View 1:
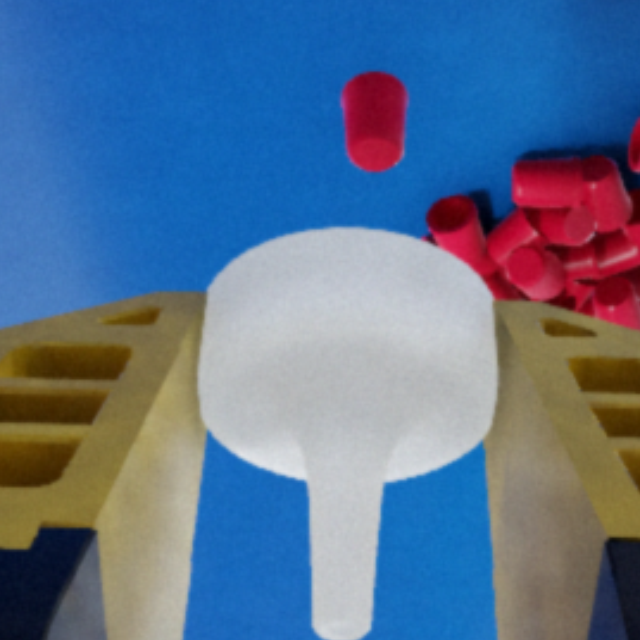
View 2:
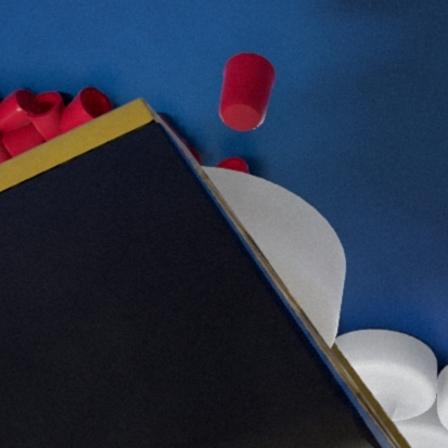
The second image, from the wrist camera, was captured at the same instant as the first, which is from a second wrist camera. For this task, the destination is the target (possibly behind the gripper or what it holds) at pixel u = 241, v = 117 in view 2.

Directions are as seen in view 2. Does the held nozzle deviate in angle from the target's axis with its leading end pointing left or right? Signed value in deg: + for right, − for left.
3
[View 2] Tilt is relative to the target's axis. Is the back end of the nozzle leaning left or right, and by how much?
Left, 3°
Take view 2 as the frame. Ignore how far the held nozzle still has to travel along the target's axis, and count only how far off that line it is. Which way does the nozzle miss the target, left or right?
right
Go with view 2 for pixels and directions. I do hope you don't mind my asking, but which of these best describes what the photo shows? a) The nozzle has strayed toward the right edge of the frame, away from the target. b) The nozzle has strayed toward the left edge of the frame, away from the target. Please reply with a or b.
a
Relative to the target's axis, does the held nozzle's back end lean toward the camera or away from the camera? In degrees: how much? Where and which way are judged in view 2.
1 degree away
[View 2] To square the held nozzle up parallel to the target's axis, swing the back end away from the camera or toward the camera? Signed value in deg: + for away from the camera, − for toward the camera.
-1
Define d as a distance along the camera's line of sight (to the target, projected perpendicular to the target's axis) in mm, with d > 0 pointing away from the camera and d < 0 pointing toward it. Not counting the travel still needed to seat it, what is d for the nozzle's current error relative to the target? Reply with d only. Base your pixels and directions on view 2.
-4
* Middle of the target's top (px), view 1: [375, 155]
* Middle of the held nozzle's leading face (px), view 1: [350, 322]
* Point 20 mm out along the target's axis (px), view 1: [376, 279]
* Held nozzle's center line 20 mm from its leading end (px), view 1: [345, 483]
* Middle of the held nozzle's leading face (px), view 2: [221, 250]
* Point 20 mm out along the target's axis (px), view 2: [221, 216]
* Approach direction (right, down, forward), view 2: [0.14, -0.74, 0.66]
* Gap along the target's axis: 29 mm
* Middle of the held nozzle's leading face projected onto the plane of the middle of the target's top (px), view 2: [250, 98]
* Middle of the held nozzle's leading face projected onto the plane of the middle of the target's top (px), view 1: [351, 134]
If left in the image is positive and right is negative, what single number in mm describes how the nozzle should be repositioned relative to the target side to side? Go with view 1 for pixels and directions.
-3 mm
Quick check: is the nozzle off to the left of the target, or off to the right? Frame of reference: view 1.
It's off to the left.
